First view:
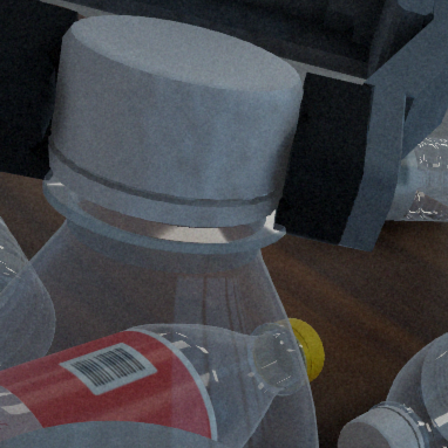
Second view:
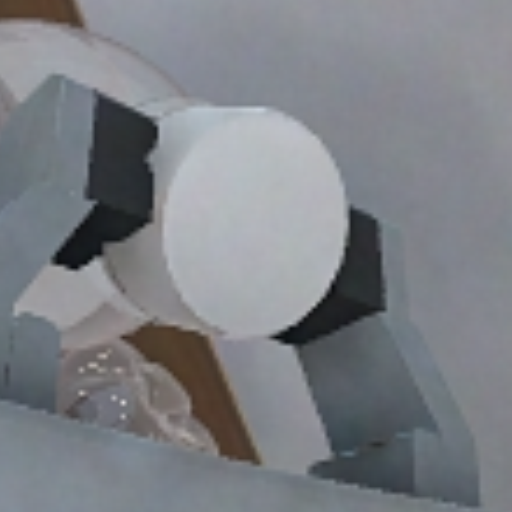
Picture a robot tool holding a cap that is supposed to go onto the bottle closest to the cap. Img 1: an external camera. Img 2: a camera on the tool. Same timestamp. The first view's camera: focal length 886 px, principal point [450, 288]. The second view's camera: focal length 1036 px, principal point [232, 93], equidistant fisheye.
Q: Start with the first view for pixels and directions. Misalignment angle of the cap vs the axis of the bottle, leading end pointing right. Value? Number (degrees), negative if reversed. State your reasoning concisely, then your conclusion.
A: Leading end at [169, 177]
10 mm back along its center line: [180, 109]
If it were straight, that would be at [180, 109]
The difference has a component of 0.7 px right
At about 7.83 px/mm, that's 0.7 / 7.83 = 0.1 mm
Its back end leans asin(0.1 / 10) = 1° that way, so its leading end points left
Answer: -1
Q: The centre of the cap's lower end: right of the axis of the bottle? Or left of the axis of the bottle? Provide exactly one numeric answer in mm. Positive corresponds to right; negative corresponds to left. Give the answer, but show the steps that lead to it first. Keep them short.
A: Leading end at [169, 177], bottle at [173, 188]
Gap along the axis ≈ 1.3 mm
Pushed straight on, it lands at [168, 186]
Its miss has a component of 5.5 px left
Scale that way ≈ 7.53 px/mm
Offset = 5.5 / 7.53 = 0.7 mm
Answer: -0.7
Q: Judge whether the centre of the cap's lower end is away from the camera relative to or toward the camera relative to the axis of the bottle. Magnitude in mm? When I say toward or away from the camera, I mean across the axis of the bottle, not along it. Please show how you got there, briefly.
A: The first view: leading end at [169, 177], bottle at [173, 188]
The second view: leading end at [189, 216], bottle at [180, 211]
Let g be the gap along the axis, d the offset away from the first view's camera, and s the offset to the right in the first view
s ≈ -0.7 mm
In the first view it looks 1.3 mm out along the axis: 0.93 g + 0.37 d = 1.3
In the second view it looks 0.4 mm across the axis (down is positive): 1.0 d - 0.1 s = 0.4
Solving: g = 1.3 mm, d = 0.3 mm
Answer: Away, 0.3 mm
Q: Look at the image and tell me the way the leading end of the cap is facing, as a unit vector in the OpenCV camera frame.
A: [-0.28, 0.87, 0.42]
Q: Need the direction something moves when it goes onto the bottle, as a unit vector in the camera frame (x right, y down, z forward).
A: [-0.27, 0.87, 0.41]
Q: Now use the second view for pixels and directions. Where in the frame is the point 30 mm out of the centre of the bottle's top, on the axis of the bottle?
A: [308, 232]
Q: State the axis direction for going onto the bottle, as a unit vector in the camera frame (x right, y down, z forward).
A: [-0.55, 0.01, 0.83]
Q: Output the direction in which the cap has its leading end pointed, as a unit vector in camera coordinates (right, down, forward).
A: [-0.55, 0.03, 0.84]
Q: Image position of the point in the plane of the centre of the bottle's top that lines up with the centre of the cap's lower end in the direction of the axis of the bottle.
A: [184, 215]
